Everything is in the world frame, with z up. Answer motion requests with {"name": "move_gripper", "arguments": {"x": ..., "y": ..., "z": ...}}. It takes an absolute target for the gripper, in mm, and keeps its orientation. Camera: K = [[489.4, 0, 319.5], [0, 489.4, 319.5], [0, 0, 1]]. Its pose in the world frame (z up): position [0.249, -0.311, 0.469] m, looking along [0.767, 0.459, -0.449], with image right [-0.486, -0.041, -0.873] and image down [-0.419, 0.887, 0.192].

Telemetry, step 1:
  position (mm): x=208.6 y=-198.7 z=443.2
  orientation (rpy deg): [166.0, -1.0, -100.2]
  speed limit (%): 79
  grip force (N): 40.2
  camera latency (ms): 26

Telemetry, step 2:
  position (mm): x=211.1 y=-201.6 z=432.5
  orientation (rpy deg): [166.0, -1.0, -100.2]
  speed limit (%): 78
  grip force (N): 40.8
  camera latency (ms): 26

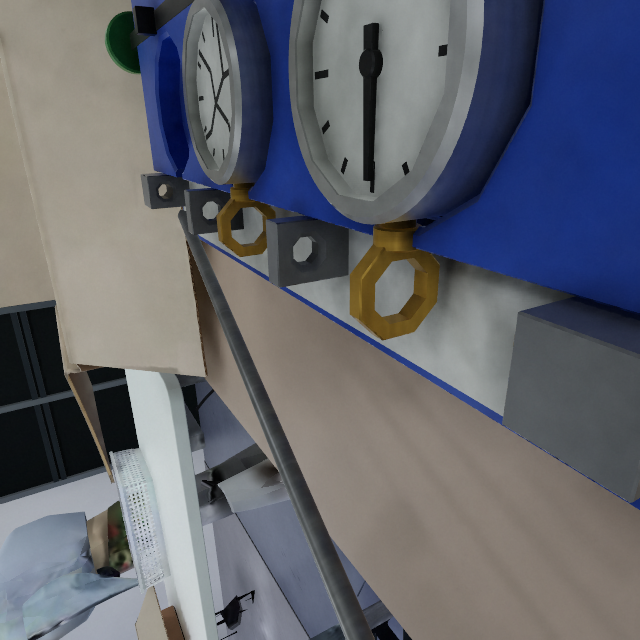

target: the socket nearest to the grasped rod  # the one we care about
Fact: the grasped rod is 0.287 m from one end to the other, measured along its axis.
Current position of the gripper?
x=211.1 y=-201.6 z=432.5
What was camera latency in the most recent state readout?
26 ms
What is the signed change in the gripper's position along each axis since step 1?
x=2.5 y=-2.9 z=-10.7
